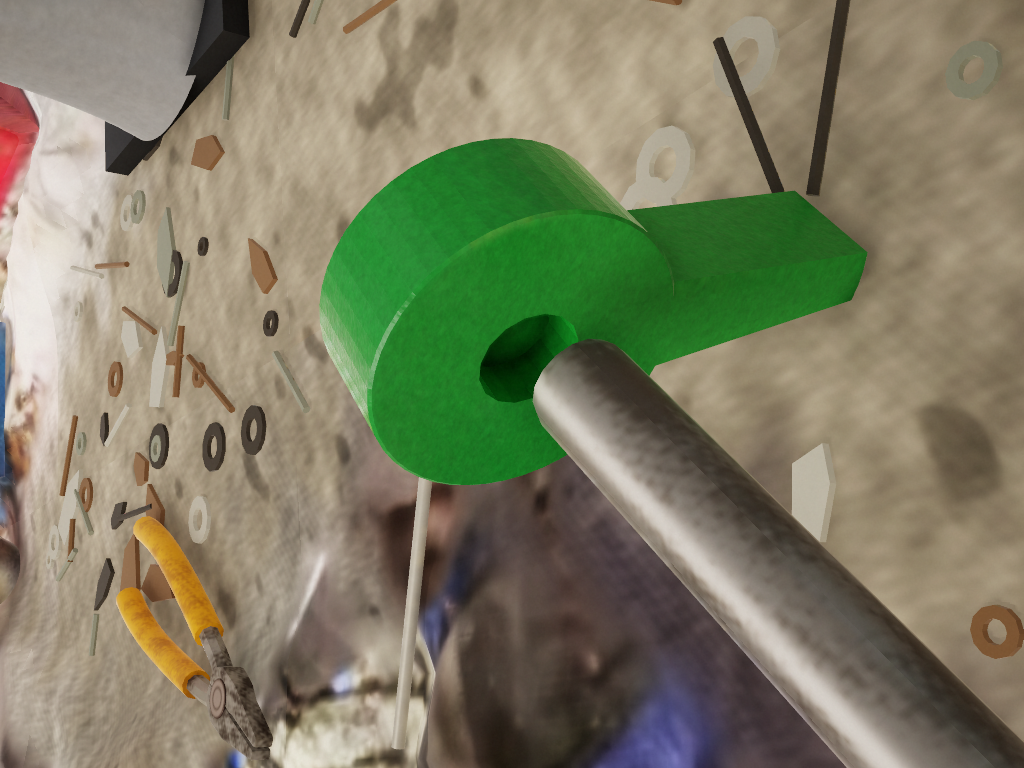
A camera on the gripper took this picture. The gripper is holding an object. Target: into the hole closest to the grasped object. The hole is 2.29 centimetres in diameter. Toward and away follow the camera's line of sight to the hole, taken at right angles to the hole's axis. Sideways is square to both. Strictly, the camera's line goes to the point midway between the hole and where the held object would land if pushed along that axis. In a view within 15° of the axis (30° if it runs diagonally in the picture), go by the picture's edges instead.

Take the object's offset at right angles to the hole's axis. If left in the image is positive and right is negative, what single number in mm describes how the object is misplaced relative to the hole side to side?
-5 mm
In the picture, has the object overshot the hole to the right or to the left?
It has overshot to the right.
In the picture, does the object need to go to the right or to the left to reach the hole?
It needs to go to the left.
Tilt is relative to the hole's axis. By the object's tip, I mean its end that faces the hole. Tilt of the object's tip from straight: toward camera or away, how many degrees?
Toward, 3°
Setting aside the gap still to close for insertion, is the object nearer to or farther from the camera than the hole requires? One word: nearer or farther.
nearer
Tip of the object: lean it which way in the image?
Right
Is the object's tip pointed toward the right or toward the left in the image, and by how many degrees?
Toward the left, 5°
